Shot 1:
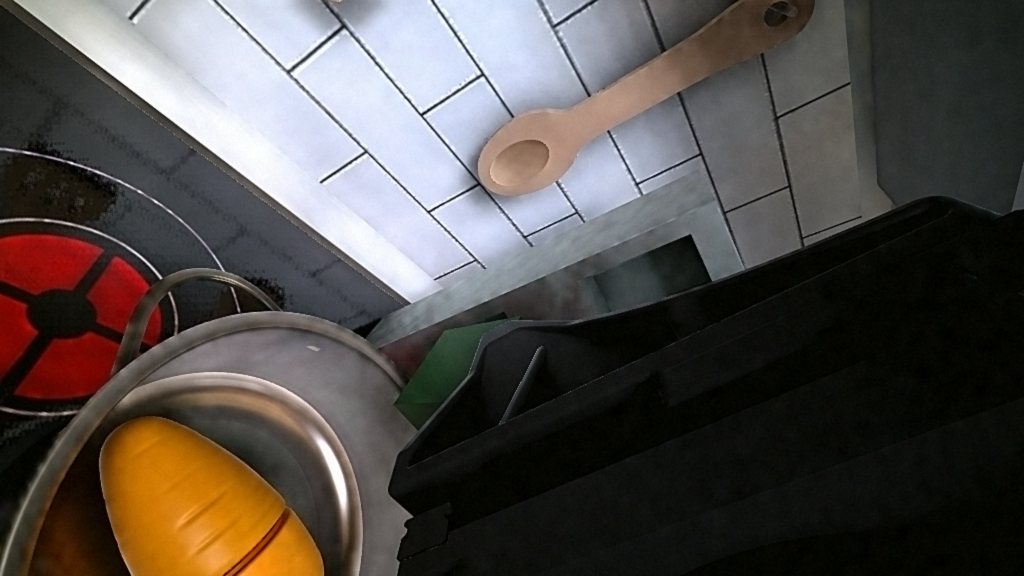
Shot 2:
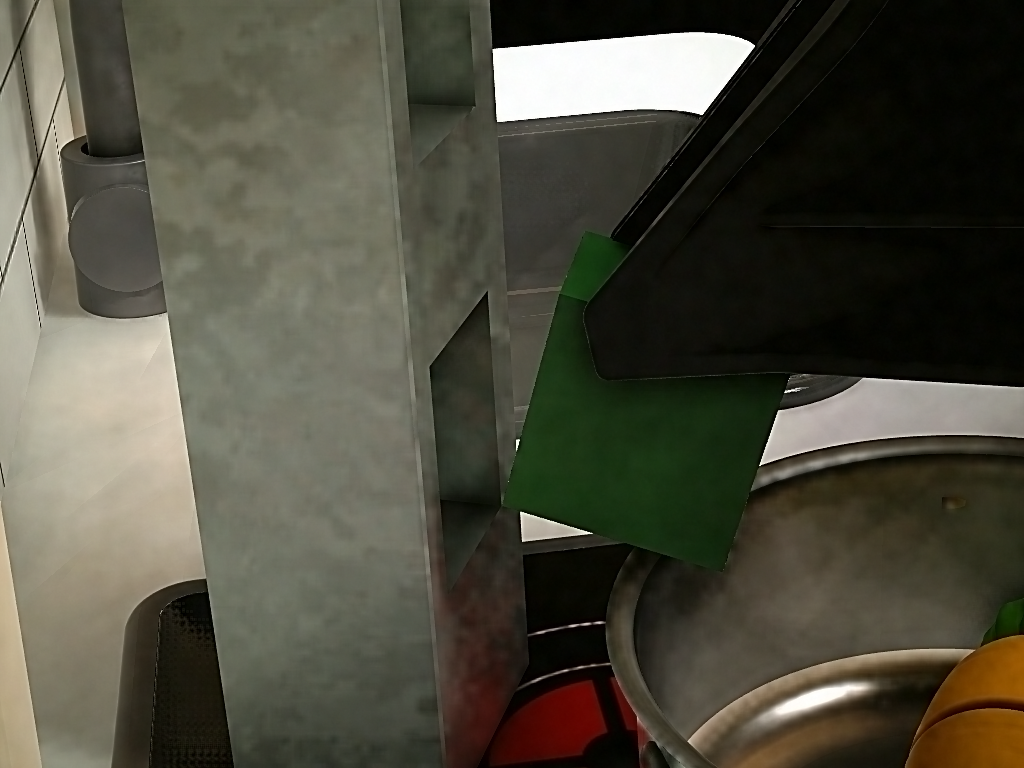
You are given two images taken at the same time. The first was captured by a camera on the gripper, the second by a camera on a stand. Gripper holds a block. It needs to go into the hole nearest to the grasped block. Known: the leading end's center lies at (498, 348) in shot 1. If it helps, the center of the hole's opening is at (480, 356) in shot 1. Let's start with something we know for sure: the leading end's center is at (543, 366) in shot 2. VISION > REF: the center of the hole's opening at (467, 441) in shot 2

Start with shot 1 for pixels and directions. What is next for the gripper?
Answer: Tilt the block's back end 6 deg to the right and 17 deg nearer to the camera, pivoting on its leading end. Move the block 5.5 mm to the left and 21.7 mm further from the camera. Then push it straight in.
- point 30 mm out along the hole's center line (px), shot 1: (460, 403)
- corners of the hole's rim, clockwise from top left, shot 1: (423, 345), (503, 311), (540, 368), (460, 396)
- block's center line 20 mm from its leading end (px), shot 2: (662, 402)
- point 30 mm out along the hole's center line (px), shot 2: (636, 457)
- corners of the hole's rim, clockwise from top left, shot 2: (487, 290), (501, 505), (447, 595), (429, 366)
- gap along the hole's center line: 17.4 mm
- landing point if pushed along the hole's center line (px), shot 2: (442, 358)
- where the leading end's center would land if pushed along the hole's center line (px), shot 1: (508, 324)

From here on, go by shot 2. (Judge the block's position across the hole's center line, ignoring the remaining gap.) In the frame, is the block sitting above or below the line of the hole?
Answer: Above

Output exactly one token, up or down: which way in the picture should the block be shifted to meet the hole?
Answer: down
